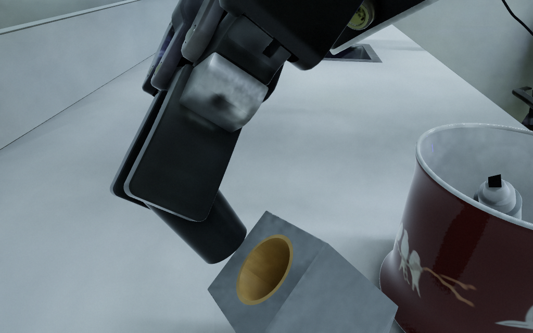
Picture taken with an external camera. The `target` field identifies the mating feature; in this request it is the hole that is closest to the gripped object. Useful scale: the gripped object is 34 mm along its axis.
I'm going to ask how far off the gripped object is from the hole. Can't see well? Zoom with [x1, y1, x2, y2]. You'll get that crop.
[140, 153, 320, 333]
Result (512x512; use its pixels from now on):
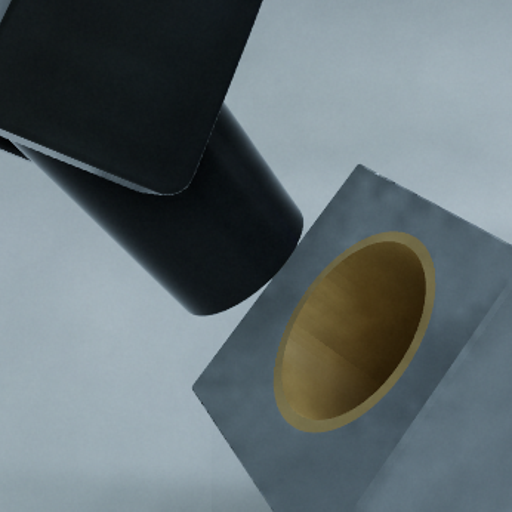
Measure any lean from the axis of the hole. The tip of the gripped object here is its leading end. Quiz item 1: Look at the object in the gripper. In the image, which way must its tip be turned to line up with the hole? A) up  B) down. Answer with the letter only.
A
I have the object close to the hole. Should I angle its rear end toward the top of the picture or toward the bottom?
Bottom
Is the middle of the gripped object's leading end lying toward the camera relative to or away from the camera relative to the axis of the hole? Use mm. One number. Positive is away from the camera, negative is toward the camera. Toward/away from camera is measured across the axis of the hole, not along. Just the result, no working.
4
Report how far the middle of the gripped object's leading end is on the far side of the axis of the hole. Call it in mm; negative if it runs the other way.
4
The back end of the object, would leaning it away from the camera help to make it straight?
No
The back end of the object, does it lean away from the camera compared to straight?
Yes
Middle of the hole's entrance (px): x=351, y=325
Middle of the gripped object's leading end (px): x=245, y=260
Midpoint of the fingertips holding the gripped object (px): x=37, y=152
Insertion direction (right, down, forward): [0.66, 0.62, 0.43]
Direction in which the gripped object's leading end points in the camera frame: [0.55, 0.76, 0.35]
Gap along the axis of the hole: 14 mm
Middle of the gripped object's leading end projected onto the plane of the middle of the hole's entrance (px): x=328, y=320
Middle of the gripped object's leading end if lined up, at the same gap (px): x=266, y=263
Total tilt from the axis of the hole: 12 degrees
